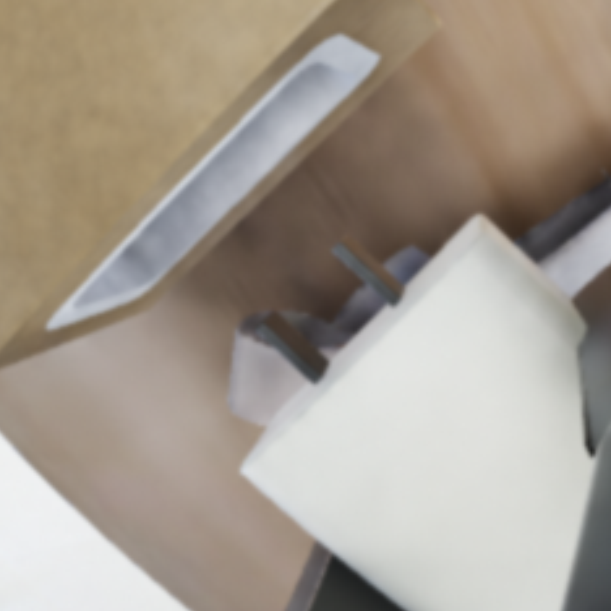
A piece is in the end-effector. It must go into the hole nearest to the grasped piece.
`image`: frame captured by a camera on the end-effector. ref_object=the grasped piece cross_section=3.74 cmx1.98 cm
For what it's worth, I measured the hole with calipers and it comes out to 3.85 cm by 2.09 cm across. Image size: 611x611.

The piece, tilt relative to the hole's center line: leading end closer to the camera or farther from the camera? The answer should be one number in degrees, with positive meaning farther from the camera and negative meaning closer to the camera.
-4

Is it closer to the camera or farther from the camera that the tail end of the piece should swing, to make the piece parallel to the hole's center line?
Closer

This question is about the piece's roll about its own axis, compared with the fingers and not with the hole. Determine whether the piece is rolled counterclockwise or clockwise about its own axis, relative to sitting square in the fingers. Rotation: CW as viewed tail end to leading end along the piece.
Clockwise

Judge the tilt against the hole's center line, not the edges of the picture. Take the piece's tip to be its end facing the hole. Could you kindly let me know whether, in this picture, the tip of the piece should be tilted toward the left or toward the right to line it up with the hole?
The tip should be tilted toward the right.

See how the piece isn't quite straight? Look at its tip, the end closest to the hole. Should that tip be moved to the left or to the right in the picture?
Right

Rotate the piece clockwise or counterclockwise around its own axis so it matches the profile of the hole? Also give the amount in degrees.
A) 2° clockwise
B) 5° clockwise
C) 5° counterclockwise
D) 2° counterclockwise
D

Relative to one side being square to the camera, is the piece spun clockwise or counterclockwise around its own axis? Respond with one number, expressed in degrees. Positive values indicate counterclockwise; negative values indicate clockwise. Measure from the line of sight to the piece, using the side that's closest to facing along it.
17

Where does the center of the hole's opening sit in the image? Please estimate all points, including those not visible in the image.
[216, 190]

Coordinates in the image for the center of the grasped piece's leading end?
[301, 281]

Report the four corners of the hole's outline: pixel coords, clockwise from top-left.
[310, 59], [360, 77], [151, 283], [62, 313]

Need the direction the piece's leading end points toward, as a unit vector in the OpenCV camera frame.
[-0.72, -0.69, 0.07]

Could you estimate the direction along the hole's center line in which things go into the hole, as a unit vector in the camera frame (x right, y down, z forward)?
[-0.67, -0.73, 0.15]

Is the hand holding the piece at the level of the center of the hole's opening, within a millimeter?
No

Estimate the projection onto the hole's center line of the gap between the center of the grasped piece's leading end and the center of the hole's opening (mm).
13.7

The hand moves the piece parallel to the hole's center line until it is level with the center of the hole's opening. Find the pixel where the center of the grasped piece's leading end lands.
[222, 189]

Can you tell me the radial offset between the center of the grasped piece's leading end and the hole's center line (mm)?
1.8
